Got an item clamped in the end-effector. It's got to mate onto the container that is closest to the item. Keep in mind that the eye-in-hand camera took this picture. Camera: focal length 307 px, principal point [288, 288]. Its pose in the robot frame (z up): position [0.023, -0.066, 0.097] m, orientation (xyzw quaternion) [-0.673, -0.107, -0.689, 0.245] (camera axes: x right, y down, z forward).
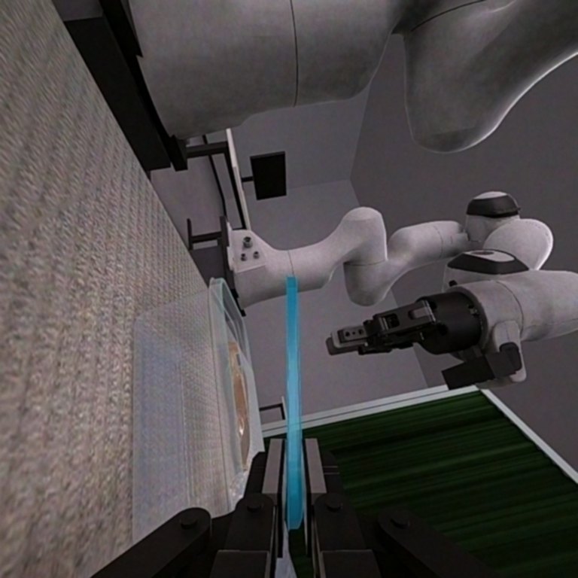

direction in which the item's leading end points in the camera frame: [-1.00, 0.01, 0.00]
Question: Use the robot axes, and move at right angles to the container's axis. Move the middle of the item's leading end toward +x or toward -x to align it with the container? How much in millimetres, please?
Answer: Can't tell exactly from this view: somewhere between 24 mm -x and 11 mm -x. I'd look again from closer, or from another side.
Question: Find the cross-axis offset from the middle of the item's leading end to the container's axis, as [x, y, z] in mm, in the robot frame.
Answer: [-12.7, -2.2, 0.0]
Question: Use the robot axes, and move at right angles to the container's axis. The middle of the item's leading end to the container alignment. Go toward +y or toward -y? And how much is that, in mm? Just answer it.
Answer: 2 mm -y
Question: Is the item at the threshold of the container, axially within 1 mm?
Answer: no
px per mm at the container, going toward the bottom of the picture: 1.7
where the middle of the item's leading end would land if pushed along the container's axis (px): [251, 402]
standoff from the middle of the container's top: 25 mm
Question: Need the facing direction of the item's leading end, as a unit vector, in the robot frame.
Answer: [-0.03, 0.19, -0.98]
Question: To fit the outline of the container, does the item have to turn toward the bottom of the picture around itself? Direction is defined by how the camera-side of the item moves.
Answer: yes
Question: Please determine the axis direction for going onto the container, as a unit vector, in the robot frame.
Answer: [0.00, 0.00, -1.00]
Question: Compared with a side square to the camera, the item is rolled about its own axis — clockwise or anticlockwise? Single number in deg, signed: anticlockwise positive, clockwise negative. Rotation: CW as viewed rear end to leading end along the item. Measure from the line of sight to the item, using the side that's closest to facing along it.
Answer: -22
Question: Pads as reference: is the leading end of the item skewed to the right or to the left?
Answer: left
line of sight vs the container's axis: 83 deg
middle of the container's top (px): [248, 402]
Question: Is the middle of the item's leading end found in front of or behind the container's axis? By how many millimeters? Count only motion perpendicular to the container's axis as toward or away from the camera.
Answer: Can't tell exactly from this view: somewhere between 1 mm in front and 21 mm behind. I'd look again from closer, or from another side.
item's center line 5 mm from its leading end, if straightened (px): [294, 393]
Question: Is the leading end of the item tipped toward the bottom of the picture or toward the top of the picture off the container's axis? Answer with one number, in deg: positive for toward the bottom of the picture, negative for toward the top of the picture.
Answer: -11
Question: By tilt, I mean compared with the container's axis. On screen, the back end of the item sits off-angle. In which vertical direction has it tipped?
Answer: Down
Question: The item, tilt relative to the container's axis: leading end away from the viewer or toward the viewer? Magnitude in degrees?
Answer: 0 deg
